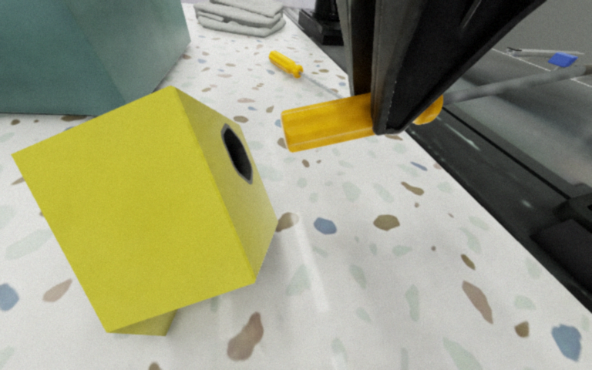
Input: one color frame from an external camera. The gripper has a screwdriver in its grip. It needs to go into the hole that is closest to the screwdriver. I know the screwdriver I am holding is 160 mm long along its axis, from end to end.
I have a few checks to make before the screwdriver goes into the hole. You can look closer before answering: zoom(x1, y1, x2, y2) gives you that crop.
zoom(180, 40, 400, 260)
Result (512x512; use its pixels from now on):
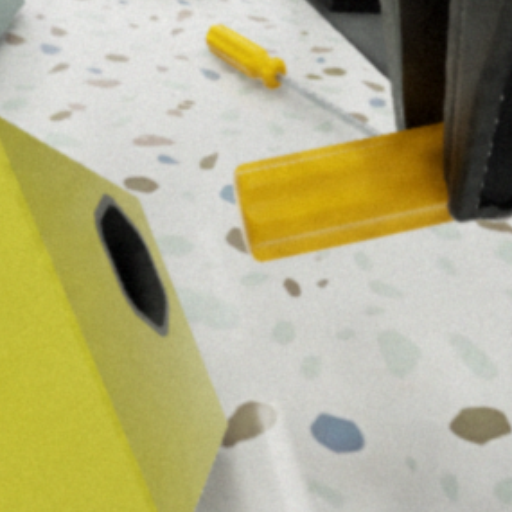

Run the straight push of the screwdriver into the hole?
Not yet. Tilt the screwdriver's back end 9° up in the image and 5° towards the camera, pivoting on its leading end. Shift the screwdriver 1.5 mm down in the image and 7.5 mm towards the camera. Then guide it straight in.

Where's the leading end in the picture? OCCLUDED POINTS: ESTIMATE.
(239, 217)

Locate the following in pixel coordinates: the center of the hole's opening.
(137, 266)

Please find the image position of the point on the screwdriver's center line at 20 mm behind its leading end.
(344, 195)

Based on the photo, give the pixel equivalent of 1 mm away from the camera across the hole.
1.7

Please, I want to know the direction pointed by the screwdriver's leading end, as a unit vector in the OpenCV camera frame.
[-0.97, 0.22, -0.06]

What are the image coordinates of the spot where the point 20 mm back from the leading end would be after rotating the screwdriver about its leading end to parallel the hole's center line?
(343, 176)

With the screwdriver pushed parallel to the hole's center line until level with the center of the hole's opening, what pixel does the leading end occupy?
(144, 254)

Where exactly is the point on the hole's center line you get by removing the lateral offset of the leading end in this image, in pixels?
(241, 226)
